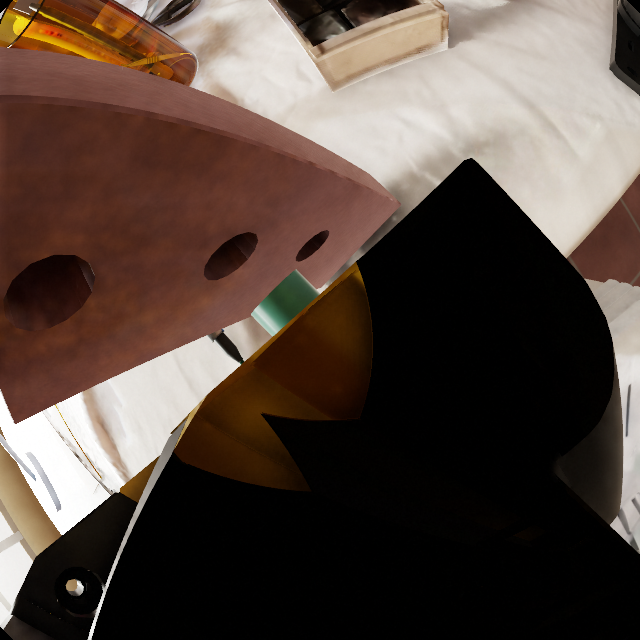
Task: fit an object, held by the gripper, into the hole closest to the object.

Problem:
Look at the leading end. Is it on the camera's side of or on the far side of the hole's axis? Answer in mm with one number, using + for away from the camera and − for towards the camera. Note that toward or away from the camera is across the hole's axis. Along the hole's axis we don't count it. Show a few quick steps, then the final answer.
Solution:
Leading end at (272, 291), hole at (231, 257)
Gap along the axis ≈ 14.9 mm
Pushed straight in, it lands at (235, 248)
Its miss has a component of 4.2 px towards the camera
Scale that way ≈ 1.68 px/mm
Offset = 4.2 / 1.68 = 2.5 mm
Answer: -2.5
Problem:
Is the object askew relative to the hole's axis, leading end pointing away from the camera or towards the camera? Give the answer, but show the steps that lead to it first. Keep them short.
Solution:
Leading end at (272, 291)
10 mm back along its center line: (302, 321)
If it were straight, that would be at (299, 323)
The difference has a component of 1.0 px away from the camera
At about 0.57 px/mm, that's 1.0 / 0.57 = 1.8 mm
Its back end leans asin(1.8 / 10) = 10° that way, so its leading end points towards the camera
Answer: Towards
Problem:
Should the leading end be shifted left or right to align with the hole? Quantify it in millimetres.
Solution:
2.3 mm left
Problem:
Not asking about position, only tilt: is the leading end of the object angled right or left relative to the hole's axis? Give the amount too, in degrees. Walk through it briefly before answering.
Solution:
Leading end at (272, 291)
10 mm back along its center line: (302, 321)
If it were straight, that would be at (299, 323)
The difference has a component of 3.0 px right
At about 4.28 px/mm, that's 3.0 / 4.28 = 0.7 mm
Its back end leans asin(0.7 / 10) = 4° that way, so its leading end points left
Answer: 4 degrees left
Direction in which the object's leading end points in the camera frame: [-0.70, -0.71, -0.09]
